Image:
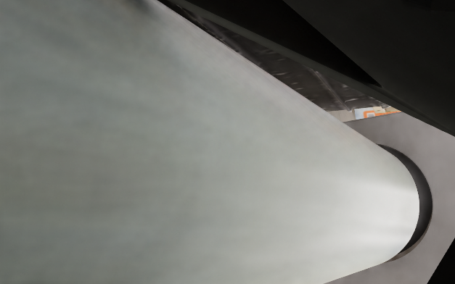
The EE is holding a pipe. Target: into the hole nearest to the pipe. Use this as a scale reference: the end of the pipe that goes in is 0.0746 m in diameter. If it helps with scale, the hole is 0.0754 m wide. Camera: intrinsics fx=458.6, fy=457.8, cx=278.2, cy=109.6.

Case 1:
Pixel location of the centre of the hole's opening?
(369, 202)

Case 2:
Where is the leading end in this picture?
(355, 203)

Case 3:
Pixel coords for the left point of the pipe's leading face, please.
(298, 201)

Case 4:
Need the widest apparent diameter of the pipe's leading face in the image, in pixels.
124 px

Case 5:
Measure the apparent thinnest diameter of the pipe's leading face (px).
120 px

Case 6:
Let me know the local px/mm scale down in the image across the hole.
1.6

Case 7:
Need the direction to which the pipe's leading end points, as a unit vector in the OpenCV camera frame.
[0.42, 0.22, 0.88]

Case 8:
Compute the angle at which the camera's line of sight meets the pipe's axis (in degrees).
16°

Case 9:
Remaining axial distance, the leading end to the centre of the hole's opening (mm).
Unclear when looking along the axis: roughly 0 to 22 mm. A side view would help.

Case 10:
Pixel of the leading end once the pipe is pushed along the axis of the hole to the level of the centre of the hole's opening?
(358, 200)

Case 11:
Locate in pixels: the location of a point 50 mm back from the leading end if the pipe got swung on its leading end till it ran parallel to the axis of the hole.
(340, 216)

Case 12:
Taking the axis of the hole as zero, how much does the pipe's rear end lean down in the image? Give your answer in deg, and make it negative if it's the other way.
-9

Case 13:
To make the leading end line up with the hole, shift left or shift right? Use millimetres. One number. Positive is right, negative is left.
7

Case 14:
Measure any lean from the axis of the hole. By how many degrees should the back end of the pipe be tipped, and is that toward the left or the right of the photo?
7°, toward the right.

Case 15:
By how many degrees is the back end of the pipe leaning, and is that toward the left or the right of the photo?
7°, toward the left.
